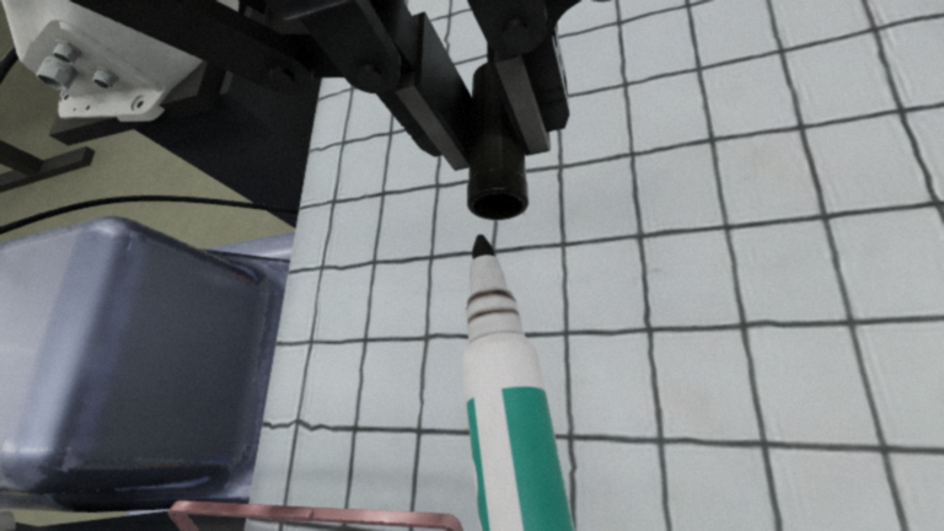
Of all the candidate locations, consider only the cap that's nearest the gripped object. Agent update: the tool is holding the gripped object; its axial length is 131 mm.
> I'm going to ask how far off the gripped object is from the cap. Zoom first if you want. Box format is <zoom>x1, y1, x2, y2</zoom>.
<zoom>370, 130, 580, 340</zoom>
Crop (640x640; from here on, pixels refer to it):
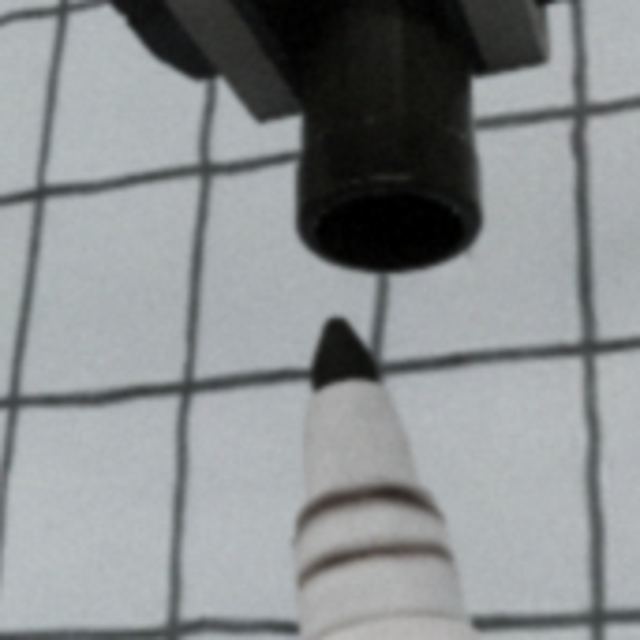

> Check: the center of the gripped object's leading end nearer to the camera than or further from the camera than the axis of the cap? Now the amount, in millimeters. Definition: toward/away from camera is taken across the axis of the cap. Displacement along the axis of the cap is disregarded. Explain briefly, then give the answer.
Leading end at (335, 320), cap at (389, 232)
Gap along the axis ≈ 9.8 mm
Pushed straight in, it lands at (335, 215)
Its miss has a component of 18.1 px nearer to the camera
Scale that way ≈ 5.96 px/mm
Offset = 18.1 / 5.96 = 3.0 mm
=> 3.0 mm nearer

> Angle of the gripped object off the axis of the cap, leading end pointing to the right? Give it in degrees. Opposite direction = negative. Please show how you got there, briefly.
Leading end at (335, 320)
20 mm back along its center line: (370, 539)
If it were straight, that would be at (335, 558)
The difference has a component of 35.0 px to the right
At about 13.39 px/mm, that's 35.0 / 13.39 = 2.6 mm
Its back end leans asin(2.6 / 20) = 7° that way, so its leading end points to the left
=> -7

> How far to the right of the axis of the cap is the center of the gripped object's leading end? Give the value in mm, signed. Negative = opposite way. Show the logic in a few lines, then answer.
Leading end at (335, 320), cap at (389, 232)
Gap along the axis ≈ 9.8 mm
Pushed straight in, it lands at (335, 215)
Its miss has a component of 54.0 px to the left
Scale that way ≈ 11.81 px/mm
Offset = 54.0 / 11.81 = 4.6 mm
=> -4.6

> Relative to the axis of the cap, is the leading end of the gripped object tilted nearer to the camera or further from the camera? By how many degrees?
9 degrees further

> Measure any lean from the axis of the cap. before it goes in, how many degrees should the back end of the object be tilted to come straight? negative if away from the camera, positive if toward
-9°
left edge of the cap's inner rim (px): (314, 233)
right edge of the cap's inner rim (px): (464, 231)
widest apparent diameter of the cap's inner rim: 149 px
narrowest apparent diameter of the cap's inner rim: 74 px
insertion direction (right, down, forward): [0.01, -0.92, 0.38]
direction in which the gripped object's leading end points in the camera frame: [-0.12, -0.84, 0.53]
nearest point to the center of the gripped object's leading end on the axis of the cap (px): (391, 336)
